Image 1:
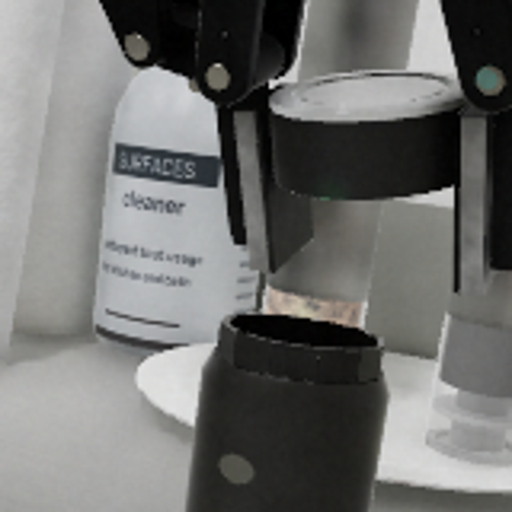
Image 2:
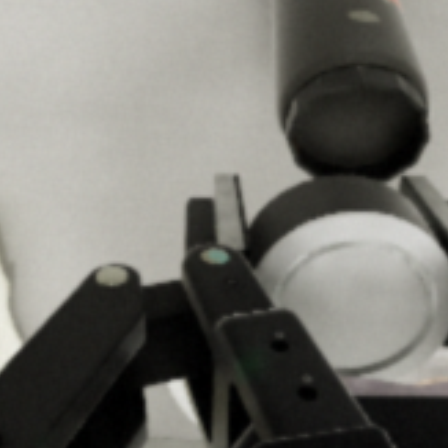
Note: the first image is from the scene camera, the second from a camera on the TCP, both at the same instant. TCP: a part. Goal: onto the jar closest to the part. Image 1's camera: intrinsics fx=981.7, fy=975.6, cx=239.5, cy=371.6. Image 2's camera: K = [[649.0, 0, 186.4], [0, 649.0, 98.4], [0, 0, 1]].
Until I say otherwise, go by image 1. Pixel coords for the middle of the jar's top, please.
(302, 330)
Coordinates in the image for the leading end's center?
(374, 171)
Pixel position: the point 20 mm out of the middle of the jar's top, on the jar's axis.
(316, 237)
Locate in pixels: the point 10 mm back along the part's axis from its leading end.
(373, 123)
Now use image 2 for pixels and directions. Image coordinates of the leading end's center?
(334, 259)
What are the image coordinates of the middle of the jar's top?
(357, 138)
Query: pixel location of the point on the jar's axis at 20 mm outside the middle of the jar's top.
(368, 195)
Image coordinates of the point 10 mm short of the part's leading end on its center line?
(344, 287)
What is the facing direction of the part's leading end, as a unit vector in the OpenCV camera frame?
[0.00, -0.35, 0.94]
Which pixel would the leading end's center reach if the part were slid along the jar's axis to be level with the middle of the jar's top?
(321, 151)
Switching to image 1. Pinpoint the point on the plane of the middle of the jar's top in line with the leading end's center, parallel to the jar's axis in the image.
(348, 335)
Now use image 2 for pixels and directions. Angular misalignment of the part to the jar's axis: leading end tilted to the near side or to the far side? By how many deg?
Far side, 15°
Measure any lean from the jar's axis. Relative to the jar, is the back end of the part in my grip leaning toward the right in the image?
Yes
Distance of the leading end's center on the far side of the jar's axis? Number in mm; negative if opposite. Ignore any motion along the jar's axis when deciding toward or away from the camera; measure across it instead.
+3
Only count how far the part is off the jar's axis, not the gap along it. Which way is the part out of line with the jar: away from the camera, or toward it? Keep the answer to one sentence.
It is out of line away from the camera.
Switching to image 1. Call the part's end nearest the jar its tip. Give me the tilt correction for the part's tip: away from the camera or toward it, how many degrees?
Toward the camera, 14°
